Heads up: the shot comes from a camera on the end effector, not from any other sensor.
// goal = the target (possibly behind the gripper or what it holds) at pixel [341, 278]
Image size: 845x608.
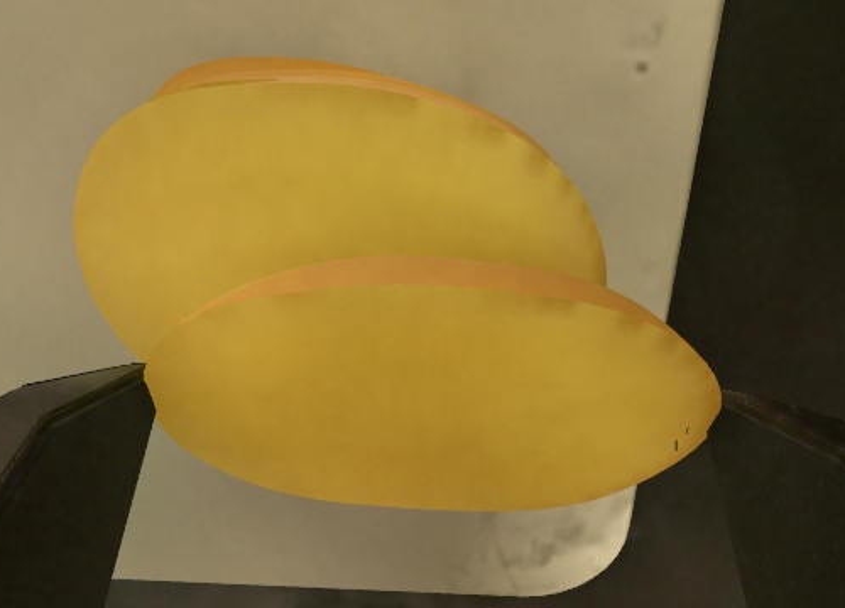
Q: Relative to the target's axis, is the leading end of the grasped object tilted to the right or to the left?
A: Left
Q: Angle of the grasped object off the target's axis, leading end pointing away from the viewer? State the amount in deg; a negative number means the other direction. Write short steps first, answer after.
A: If it were straight, the grasped object would be seen about 32° from end-on
It's seen about 57° from end-on
Its tail end leans 57 - 32 = 25° away from the viewer, so its leading end points toward the viewer
=> -25
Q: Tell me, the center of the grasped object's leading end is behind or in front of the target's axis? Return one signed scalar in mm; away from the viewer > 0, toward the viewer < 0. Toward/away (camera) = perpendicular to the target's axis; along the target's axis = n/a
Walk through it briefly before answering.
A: Leading end at (432, 379), target at (341, 278)
Gap along the axis ≈ 13.4 mm
Pushed straight on, it lands at (433, 329)
Its miss has a component of 39.7 px away from the viewer
Scale that way ≈ 6.53 px/mm
Offset = 39.7 / 6.53 = 6.1 mm
=> +6.1
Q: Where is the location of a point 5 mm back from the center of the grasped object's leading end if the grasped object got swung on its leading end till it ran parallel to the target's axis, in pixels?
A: (432, 401)
